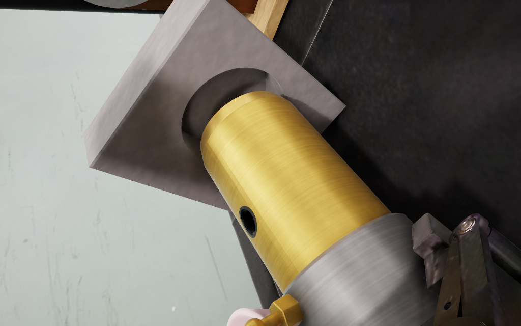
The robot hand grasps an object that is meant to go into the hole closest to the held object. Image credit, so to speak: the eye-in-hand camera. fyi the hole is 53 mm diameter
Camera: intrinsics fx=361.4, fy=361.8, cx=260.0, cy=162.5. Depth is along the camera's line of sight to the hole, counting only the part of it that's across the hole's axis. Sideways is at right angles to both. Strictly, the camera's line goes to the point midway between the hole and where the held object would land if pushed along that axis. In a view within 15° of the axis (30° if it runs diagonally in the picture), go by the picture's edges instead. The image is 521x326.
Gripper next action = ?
Swing the object's back end 11.0° to the near side, pivoting on its leading end. Shift the object 4.3 mm to the near side. Then guide it straight in.
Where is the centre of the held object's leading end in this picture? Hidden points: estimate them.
[244, 130]
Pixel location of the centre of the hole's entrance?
[236, 119]
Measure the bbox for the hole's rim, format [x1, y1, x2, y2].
[181, 67, 285, 163]
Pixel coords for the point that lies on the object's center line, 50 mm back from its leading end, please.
[304, 210]
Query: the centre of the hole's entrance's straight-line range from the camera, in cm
17.4 cm
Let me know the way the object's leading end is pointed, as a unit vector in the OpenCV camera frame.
[-0.51, -0.69, 0.52]
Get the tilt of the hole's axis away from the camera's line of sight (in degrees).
40.1°
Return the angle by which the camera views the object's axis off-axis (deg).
53.3°
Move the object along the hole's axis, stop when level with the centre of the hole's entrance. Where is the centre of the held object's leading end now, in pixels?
[240, 125]
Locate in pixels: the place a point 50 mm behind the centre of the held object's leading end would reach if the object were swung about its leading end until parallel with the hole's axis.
[295, 202]
